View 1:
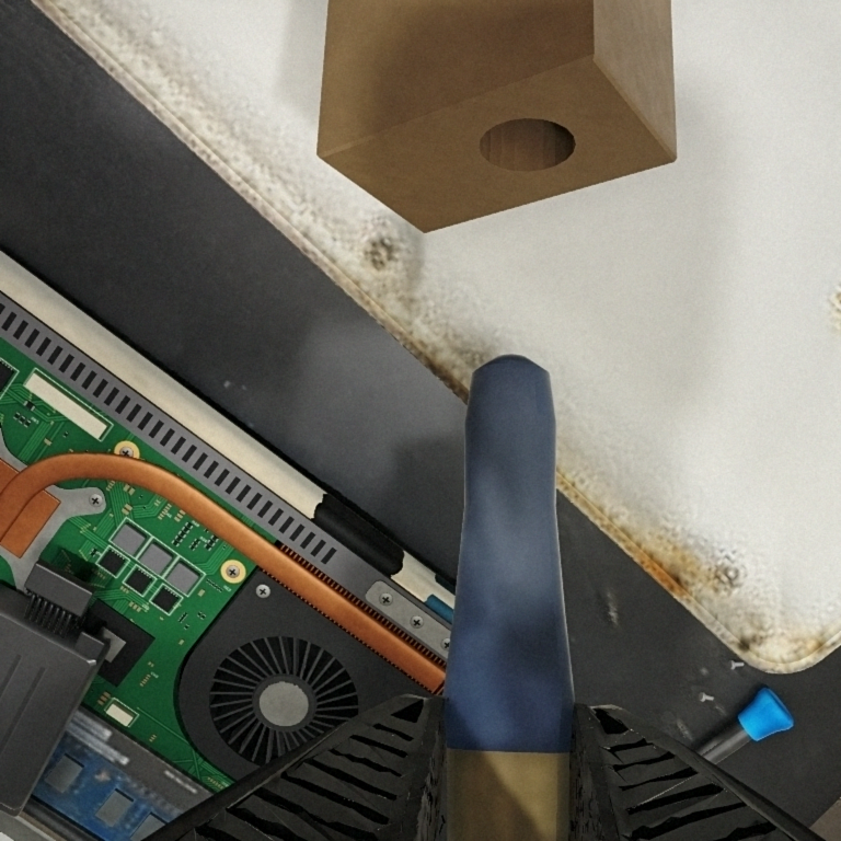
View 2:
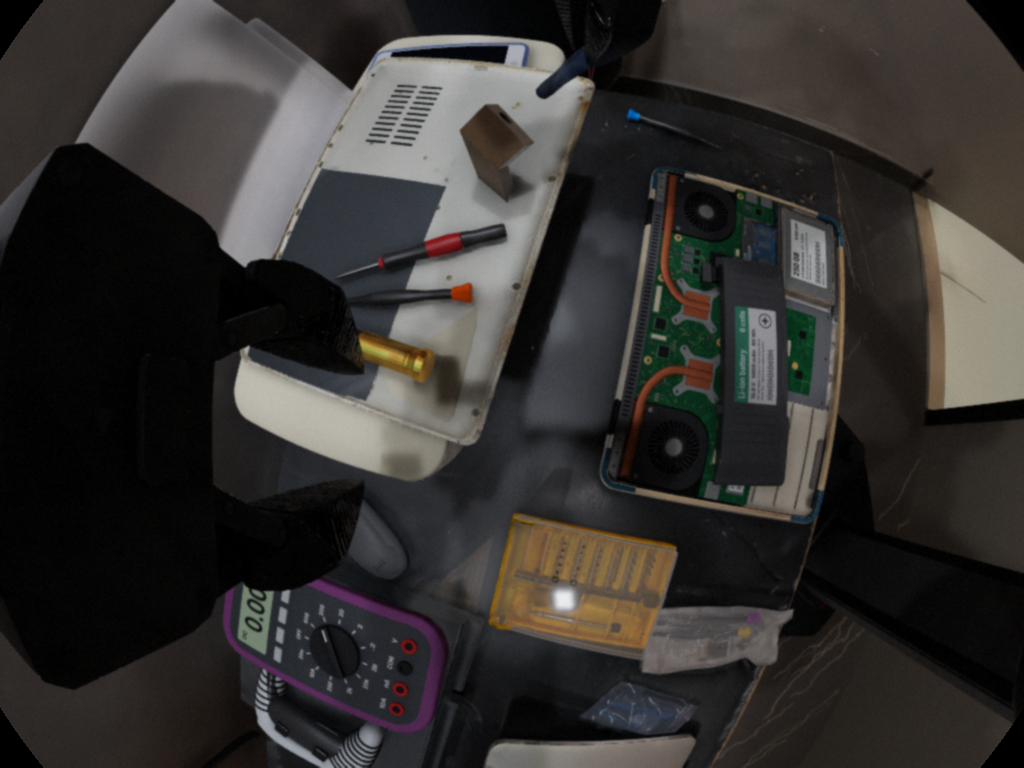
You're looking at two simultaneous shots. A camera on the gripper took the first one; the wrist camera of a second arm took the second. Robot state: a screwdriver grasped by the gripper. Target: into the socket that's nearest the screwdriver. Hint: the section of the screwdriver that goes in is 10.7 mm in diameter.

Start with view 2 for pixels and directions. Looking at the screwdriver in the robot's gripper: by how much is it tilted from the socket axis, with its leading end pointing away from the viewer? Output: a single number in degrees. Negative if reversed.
-1

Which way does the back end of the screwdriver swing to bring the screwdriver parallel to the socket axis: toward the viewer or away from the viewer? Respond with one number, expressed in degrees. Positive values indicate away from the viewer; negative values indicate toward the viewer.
-1

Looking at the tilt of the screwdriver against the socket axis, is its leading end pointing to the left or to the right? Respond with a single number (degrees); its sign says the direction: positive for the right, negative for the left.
0

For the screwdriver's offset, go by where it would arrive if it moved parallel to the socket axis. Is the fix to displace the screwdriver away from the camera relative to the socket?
No

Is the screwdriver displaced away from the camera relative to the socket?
Yes
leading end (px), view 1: [511, 360]
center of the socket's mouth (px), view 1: [526, 146]
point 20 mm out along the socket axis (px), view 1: [525, 295]
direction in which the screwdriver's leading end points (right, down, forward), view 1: [0.03, -0.96, 0.28]
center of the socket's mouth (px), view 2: [505, 118]
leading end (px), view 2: [538, 96]
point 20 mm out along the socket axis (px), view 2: [526, 98]
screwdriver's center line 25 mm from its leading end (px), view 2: [566, 72]
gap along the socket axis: 26.6 mm
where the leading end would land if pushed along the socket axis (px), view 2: [510, 121]
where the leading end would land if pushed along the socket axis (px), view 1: [513, 163]

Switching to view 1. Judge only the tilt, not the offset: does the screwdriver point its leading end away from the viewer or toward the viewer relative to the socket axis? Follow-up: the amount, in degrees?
1 degree toward

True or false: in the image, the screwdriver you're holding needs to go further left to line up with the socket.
False

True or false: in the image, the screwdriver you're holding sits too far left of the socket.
True
